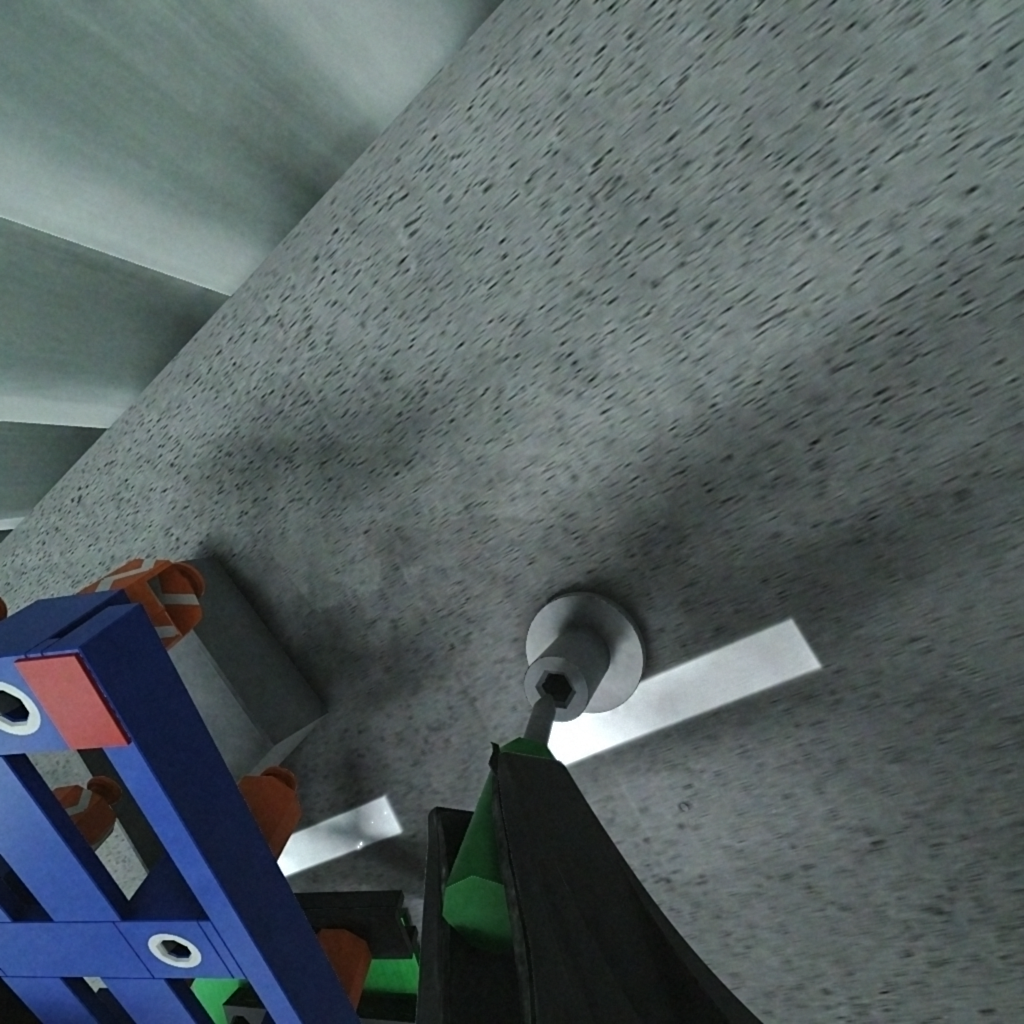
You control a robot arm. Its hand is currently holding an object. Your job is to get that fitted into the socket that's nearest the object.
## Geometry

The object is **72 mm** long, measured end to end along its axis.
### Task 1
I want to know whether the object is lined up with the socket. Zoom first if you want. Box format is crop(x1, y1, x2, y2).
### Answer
crop(480, 640, 610, 770)
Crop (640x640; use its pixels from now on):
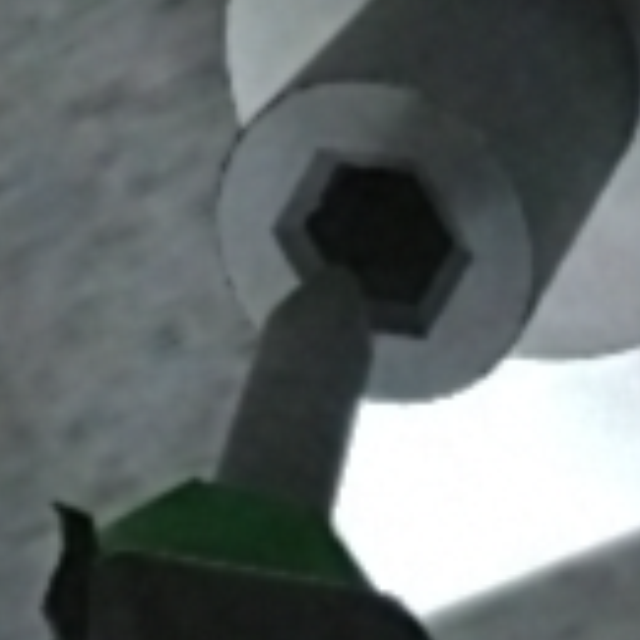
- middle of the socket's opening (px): x=371, y=243
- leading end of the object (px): x=334, y=284
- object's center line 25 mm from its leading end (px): x=261, y=537
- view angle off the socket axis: 29°
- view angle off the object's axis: 33°
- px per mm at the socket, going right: 14.9
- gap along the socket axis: 6 mm
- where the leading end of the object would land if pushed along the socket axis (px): x=362, y=247

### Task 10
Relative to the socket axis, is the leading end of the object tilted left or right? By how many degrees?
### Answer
left, 9°

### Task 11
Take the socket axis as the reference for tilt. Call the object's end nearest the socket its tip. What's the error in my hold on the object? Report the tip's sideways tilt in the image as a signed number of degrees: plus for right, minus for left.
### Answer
-9°

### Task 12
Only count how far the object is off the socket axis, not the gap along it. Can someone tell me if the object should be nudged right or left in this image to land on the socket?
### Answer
It should be nudged right.

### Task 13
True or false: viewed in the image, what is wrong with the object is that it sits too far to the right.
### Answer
False

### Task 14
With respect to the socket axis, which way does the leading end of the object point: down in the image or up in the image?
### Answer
up

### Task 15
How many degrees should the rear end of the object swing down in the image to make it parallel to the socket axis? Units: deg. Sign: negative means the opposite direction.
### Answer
-7
